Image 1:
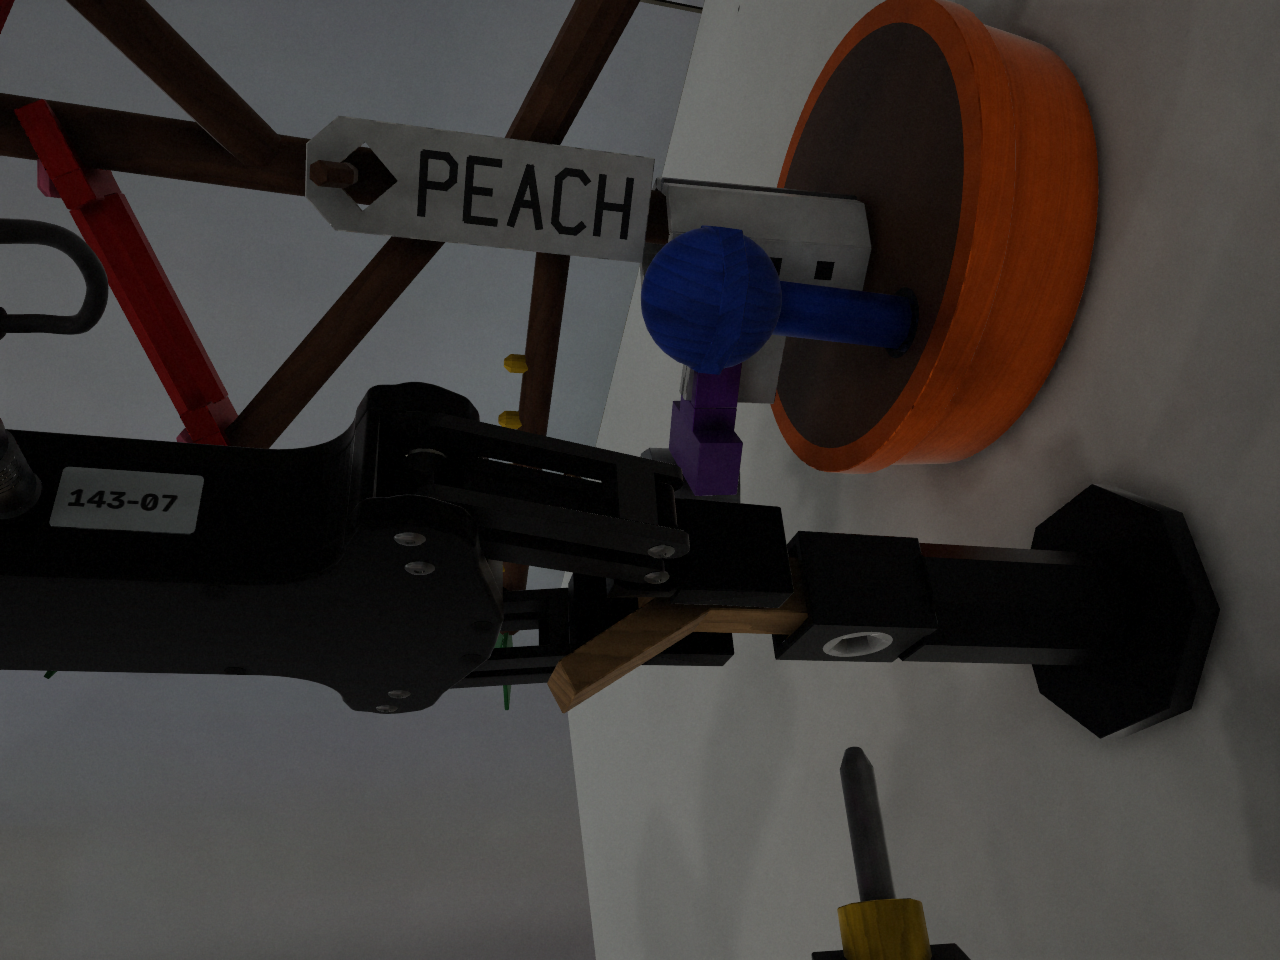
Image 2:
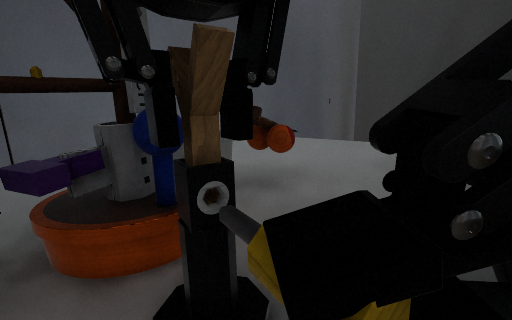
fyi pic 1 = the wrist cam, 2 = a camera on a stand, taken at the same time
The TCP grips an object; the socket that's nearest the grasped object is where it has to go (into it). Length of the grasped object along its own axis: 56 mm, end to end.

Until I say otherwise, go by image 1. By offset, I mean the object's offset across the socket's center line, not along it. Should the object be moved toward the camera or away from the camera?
toward the camera
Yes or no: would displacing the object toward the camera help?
Yes
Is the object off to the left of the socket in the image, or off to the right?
It's off to the left.
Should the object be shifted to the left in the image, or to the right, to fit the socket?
It should be shifted to the right.
